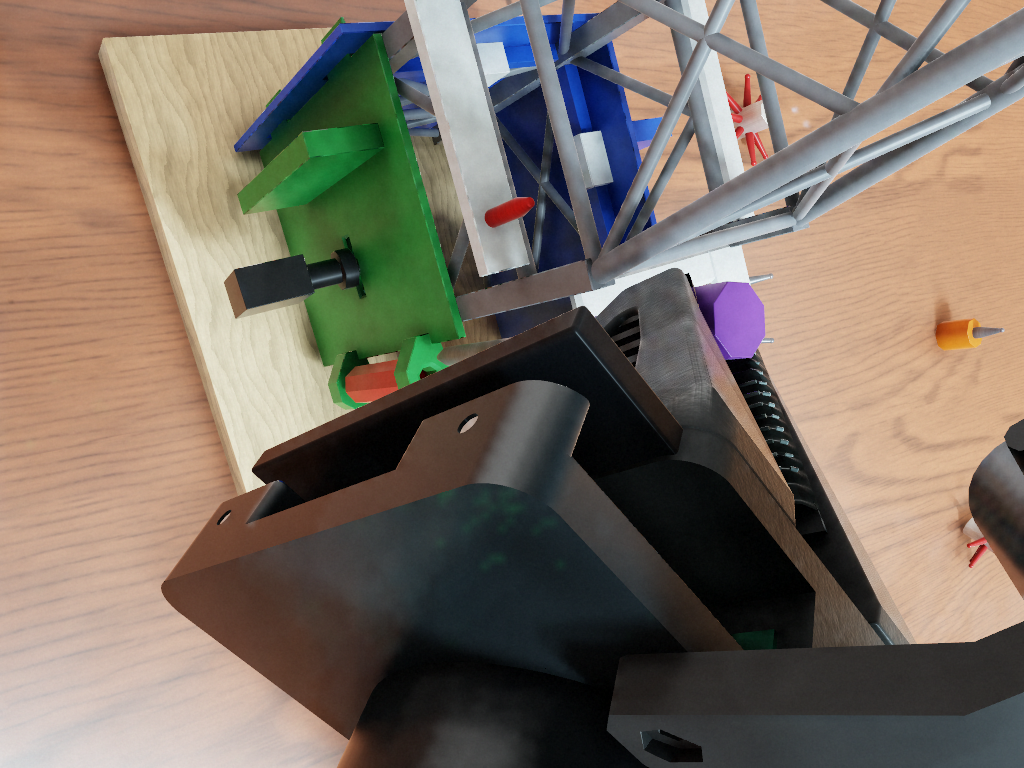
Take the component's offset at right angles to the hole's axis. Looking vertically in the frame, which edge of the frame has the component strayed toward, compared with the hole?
The top edge
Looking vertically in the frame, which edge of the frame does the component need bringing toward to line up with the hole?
The bottom edge
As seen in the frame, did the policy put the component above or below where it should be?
Above
